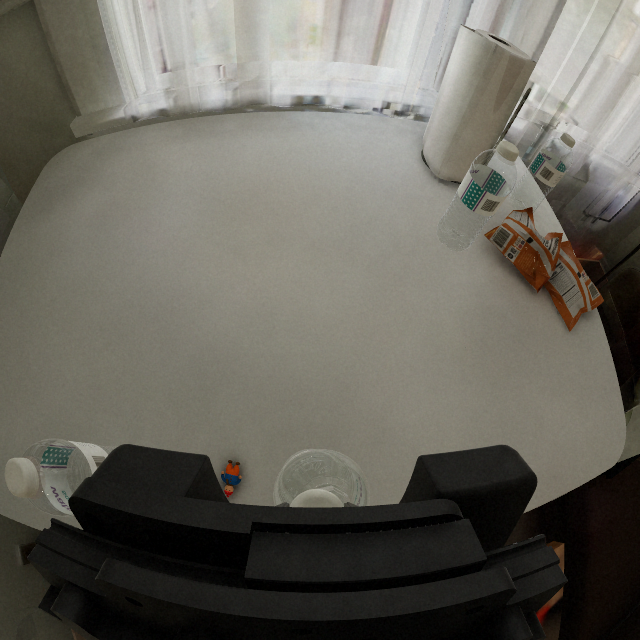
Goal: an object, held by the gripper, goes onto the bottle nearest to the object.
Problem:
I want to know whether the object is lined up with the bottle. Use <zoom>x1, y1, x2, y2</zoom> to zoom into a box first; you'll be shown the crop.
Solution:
<zoom>240, 470, 350, 580</zoom>
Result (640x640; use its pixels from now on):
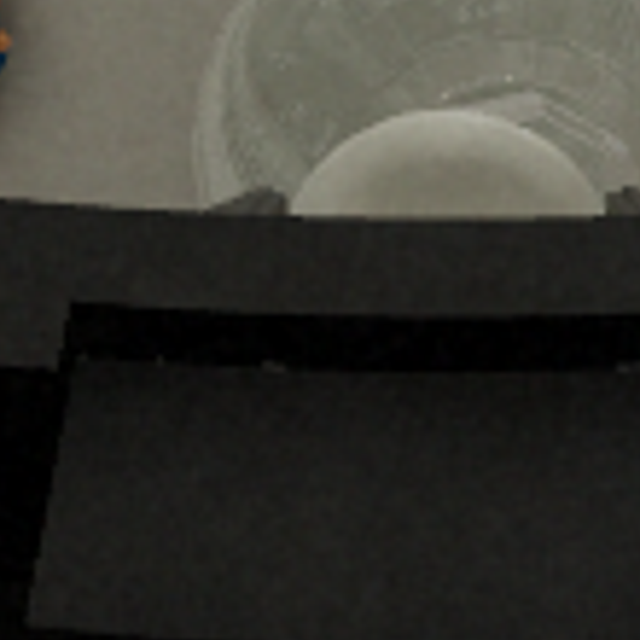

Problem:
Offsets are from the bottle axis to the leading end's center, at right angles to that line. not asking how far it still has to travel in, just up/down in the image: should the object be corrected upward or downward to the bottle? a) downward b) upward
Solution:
b

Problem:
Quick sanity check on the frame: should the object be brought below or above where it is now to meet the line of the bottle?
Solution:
Above

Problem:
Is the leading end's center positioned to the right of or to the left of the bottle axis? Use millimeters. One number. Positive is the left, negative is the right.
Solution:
7.1

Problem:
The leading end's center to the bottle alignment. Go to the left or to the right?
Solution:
Right
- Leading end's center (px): [447, 263]
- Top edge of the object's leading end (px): [447, 108]
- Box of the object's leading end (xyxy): [282, 108, 611, 415]
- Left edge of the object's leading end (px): [282, 261]
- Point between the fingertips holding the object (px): [434, 228]
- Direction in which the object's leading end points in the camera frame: [-0.01, 0.47, 0.88]

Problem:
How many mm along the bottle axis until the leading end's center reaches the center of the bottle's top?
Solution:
Can't tell exactly when looking along the axis: probably 0 to 10 mm. A look from the side would settle it.
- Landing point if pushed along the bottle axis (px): [443, 253]
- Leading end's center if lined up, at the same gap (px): [528, 232]
